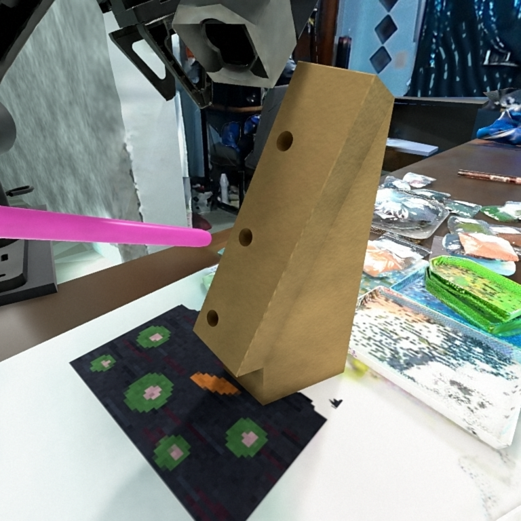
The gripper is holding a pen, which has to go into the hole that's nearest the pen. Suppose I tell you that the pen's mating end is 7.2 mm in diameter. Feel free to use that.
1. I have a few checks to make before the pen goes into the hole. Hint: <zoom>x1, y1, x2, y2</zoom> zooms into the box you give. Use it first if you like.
<zoom>150, 170, 290, 310</zoom>
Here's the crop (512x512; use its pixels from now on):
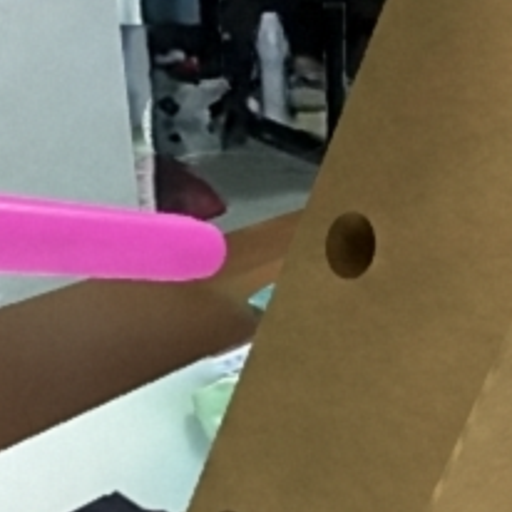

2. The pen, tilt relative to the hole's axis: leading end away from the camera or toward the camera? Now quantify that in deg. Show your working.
If it were straight, the pen would be seen about 49° from end-on
It's seen about 39° from end-on
Its back end leans 49 - 39 = 10° toward the camera, so its leading end points away from the camera
=> away, 10°
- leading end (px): [204, 250]
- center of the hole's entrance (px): [350, 245]
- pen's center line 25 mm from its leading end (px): [38, 237]
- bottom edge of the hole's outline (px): [346, 279]
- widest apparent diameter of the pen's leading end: 57 px
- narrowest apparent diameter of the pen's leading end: 44 px
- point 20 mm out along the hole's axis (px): [234, 232]
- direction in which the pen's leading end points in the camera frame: [0.49, -0.01, 0.87]
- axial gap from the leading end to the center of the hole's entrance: 24.0 mm
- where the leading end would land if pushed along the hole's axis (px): [347, 263]
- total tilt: 10°
